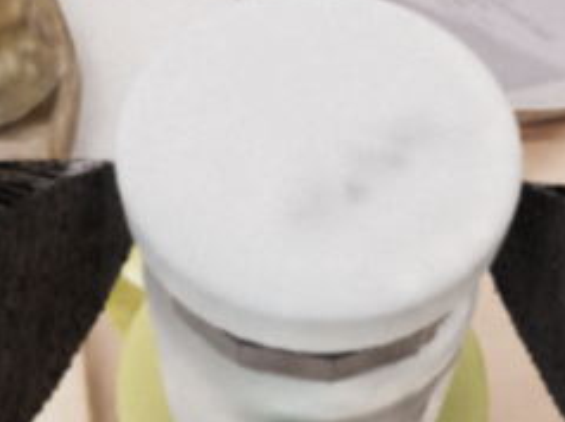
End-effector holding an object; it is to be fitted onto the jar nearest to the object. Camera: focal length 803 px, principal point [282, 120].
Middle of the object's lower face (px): [315, 167]
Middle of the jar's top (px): [313, 210]
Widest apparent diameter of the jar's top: 325 px
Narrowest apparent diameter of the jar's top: 259 px
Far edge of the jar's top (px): [321, 96]
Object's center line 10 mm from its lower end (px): [318, 129]
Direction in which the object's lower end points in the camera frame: [-0.02, 0.61, 0.79]
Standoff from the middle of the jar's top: 10 mm
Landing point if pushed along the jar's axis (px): [312, 206]
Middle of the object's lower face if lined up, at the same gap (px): [316, 171]
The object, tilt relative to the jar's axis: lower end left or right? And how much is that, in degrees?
Left, 1°
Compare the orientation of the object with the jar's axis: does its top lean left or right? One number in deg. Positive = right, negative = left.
1
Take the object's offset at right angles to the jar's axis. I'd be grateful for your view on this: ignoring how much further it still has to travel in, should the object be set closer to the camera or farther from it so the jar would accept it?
closer
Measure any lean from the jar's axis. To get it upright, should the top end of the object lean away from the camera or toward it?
away
